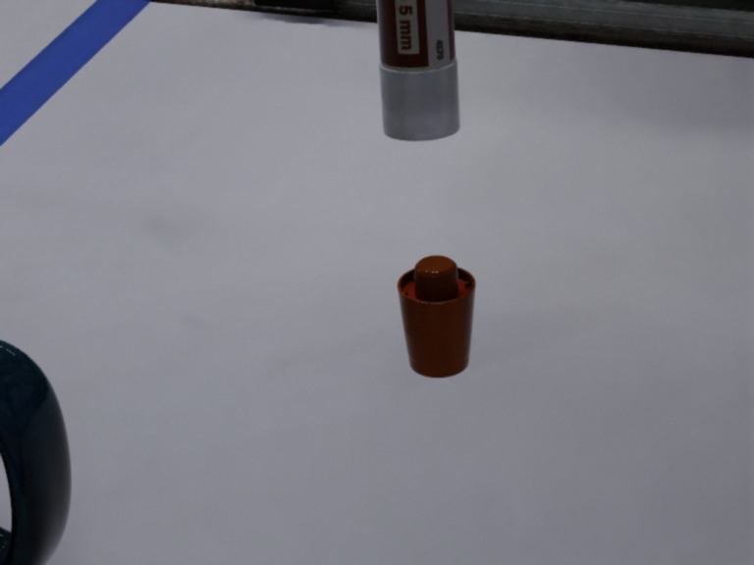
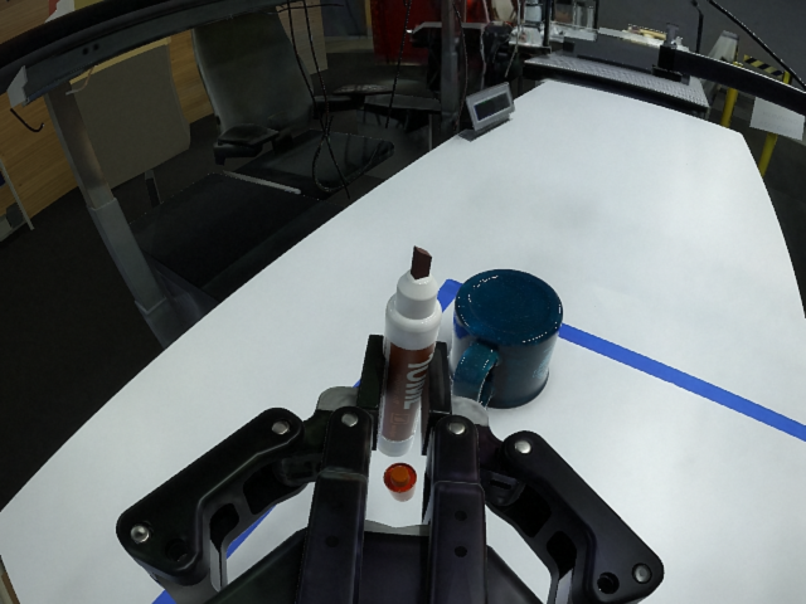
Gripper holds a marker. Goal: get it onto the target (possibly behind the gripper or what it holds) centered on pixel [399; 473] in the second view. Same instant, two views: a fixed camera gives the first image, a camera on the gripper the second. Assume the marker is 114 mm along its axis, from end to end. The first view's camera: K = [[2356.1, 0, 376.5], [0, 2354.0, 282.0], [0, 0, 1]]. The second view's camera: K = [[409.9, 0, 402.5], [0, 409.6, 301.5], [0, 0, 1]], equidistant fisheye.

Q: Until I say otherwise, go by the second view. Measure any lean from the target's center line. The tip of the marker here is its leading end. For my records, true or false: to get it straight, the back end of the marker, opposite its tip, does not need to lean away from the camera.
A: False
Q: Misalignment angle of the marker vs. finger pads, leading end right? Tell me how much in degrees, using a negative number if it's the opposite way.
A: -0.4
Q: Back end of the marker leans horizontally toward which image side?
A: Right
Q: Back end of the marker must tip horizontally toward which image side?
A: Left
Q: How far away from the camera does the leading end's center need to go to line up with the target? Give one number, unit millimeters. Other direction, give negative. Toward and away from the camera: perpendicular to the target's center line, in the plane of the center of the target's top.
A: -2
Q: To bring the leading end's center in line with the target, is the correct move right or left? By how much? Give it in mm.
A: Left, 1 mm
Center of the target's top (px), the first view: [435, 263]
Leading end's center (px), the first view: [421, 129]
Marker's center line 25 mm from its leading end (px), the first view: [415, 25]
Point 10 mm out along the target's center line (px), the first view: [434, 227]
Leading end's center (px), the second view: [394, 440]
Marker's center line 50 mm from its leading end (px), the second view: [403, 383]
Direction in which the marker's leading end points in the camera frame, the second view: [-0.09, 0.71, 0.70]
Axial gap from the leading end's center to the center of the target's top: 36 mm
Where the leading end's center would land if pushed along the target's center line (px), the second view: [399, 470]
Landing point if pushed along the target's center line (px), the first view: [427, 264]
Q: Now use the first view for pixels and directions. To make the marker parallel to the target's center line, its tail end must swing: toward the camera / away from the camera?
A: Toward
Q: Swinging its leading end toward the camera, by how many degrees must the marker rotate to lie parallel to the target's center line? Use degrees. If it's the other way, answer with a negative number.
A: -8.8
